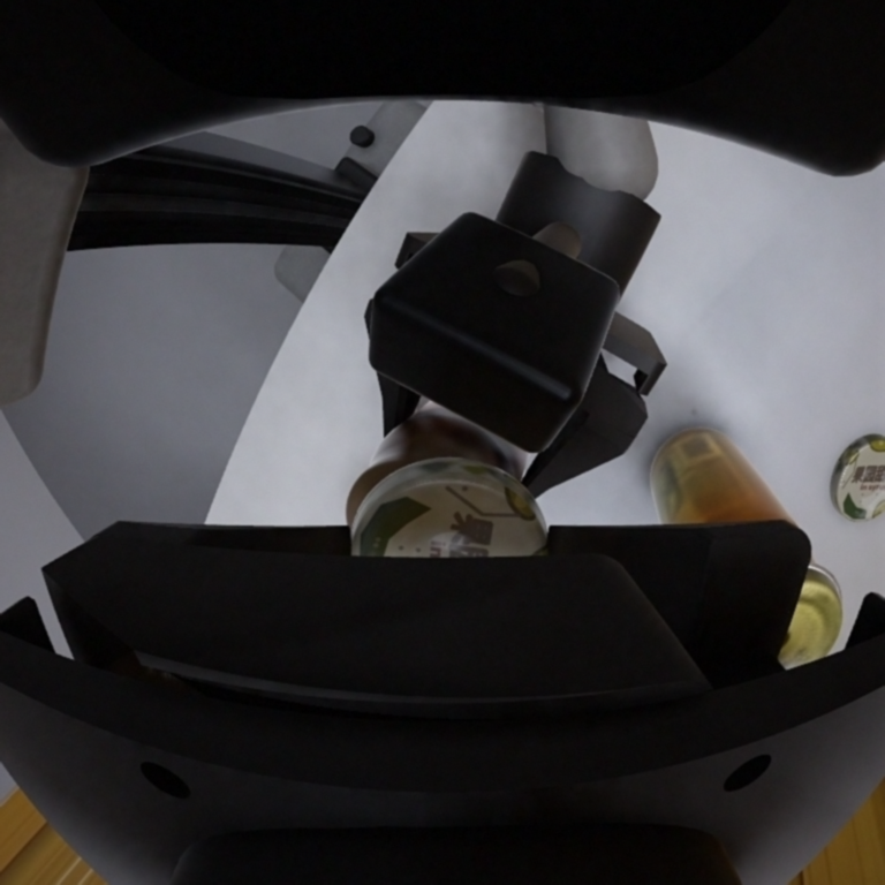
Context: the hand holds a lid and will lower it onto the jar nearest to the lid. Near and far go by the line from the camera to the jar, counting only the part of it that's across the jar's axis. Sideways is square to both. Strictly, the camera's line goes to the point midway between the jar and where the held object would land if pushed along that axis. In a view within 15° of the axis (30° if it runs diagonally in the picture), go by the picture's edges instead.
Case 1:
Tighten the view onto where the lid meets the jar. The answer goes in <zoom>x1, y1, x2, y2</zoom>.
<zoom>230, 270, 650, 690</zoom>
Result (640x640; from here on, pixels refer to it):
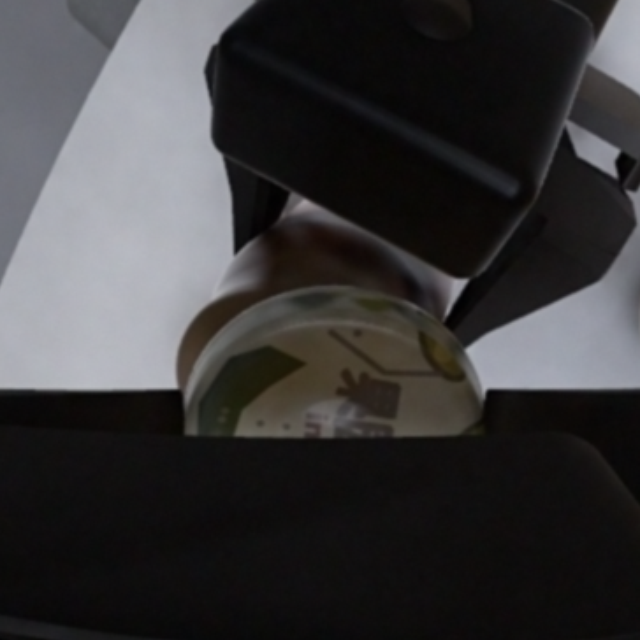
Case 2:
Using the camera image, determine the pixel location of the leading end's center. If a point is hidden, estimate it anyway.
[334, 426]
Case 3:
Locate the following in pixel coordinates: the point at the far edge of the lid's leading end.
[273, 530]
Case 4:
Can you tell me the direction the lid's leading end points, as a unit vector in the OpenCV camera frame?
[0.01, -0.29, 0.96]
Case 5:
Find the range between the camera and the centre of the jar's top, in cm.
16.1 cm
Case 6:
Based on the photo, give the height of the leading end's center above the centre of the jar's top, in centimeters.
1.8 cm
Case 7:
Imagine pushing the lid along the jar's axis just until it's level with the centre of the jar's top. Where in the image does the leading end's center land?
[358, 380]
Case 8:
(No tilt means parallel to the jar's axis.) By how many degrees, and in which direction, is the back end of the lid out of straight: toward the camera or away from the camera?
12°, toward the camera
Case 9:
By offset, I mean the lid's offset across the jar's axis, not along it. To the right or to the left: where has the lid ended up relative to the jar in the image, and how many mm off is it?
To the right, 14 mm
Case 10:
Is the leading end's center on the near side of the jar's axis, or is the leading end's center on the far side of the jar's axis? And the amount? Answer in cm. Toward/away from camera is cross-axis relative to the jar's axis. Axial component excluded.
Near side, 1.8 cm
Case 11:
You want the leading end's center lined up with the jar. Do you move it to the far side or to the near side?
Far side
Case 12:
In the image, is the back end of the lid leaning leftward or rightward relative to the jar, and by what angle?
Rightward, 12°
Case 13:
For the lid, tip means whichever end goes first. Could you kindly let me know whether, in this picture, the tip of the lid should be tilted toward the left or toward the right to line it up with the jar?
The tip should be tilted toward the right.
